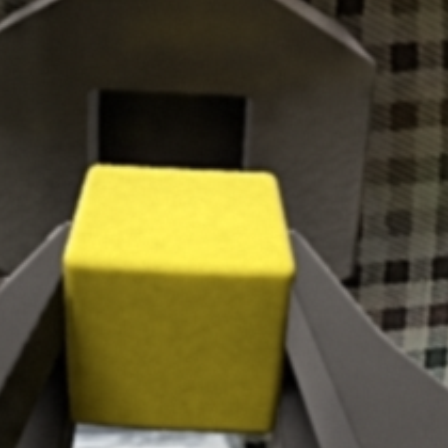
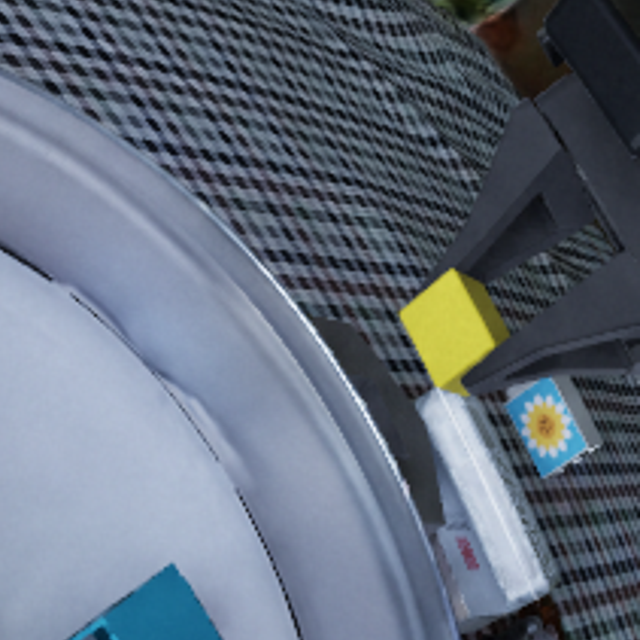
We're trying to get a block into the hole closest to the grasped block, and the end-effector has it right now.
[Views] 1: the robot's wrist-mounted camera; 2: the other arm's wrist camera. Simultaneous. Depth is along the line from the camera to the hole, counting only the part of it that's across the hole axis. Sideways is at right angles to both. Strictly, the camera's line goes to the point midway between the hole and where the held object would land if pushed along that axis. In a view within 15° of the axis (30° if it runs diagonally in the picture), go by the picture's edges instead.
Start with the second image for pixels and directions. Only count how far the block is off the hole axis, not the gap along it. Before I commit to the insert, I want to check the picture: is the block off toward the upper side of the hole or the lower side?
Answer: It's off toward the upper side in the picture.
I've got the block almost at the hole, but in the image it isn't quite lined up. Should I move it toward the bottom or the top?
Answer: bottom
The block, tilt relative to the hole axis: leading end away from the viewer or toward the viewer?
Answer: Toward
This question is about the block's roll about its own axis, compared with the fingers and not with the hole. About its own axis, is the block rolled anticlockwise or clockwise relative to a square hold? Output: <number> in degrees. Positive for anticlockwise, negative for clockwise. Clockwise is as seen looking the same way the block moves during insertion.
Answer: -0.8
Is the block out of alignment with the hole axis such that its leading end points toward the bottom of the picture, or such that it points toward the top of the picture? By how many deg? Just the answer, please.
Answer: Up, 1.2°
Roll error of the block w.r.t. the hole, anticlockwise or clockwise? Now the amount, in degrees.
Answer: Clockwise, 0.3°
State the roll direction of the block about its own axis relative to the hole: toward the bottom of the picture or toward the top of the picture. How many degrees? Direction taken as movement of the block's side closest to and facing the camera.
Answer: Up, 0.3°
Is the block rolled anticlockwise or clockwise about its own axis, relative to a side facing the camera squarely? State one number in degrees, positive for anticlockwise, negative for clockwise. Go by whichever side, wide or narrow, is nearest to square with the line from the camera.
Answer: -18.7
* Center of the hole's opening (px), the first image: [167, 169]
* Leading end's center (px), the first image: [179, 247]
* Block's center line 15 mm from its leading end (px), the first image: [176, 302]
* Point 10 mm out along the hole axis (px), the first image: [165, 189]
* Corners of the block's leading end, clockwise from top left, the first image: [89, 161], [277, 170], [261, 323], [90, 314]
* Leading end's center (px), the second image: [432, 356]
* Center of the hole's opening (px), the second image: [372, 415]
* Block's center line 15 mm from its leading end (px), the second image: [463, 332]
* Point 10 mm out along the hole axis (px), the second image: [391, 400]
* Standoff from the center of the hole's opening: 32.7 mm
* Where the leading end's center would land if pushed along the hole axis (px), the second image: [368, 407]
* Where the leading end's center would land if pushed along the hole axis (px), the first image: [184, 170]
